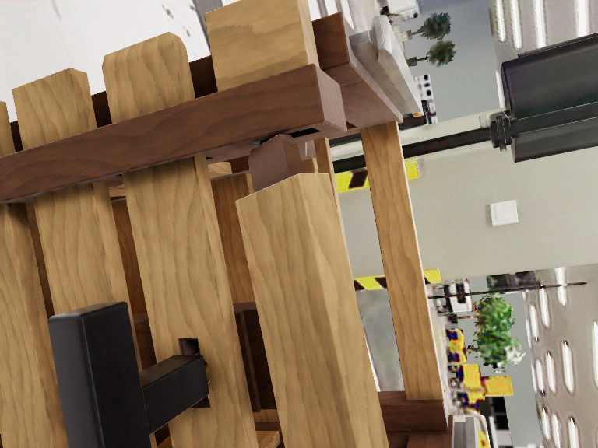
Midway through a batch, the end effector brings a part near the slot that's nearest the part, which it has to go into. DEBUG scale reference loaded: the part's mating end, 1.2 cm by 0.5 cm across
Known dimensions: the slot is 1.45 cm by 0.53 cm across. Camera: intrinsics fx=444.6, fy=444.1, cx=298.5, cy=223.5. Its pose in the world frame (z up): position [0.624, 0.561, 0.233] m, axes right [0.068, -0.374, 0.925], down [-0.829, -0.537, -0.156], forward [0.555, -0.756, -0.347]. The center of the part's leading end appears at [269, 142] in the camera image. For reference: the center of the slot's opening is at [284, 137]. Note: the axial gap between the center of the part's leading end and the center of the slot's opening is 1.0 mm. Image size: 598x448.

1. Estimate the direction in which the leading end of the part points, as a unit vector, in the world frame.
[0.84, 0.54, -0.07]
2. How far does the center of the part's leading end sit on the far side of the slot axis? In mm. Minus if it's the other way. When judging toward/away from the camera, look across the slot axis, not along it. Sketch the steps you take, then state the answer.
Leading end at [269, 142], slot at [284, 137]
Gap along the axis ≈ 1.0 mm
Pushed straight in, it lands at [269, 137]
Its miss has a component of 2.7 px toward the camera
Scale that way ≈ 0.79 px/mm
Offset = 2.7 / 0.79 = 3.4 mm
=> -3.4
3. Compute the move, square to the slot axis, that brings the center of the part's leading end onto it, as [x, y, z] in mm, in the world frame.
[2.7, -3.5, 1.8]
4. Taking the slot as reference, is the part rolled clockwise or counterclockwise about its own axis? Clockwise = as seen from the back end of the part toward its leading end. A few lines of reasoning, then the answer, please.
Across its leading end, its midline runs from [262, 141] to [277, 142]
Matched to the slot, that would run from [265, 140] to [274, 143]
So it's rolled about 26° counterclockwise
=> Counterclockwise
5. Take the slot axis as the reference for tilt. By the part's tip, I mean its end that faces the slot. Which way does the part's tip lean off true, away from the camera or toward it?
Away
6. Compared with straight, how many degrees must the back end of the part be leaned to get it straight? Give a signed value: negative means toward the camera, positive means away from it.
+6°
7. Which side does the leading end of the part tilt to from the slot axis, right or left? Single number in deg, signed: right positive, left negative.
-2
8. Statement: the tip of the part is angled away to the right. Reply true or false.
false
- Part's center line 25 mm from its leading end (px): [293, 254]
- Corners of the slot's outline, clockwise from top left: [250, 143], [310, 128], [318, 131], [260, 145]
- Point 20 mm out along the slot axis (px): [299, 224]
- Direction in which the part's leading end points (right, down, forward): [-0.21, -0.97, 0.09]
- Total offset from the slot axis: 4.8 mm
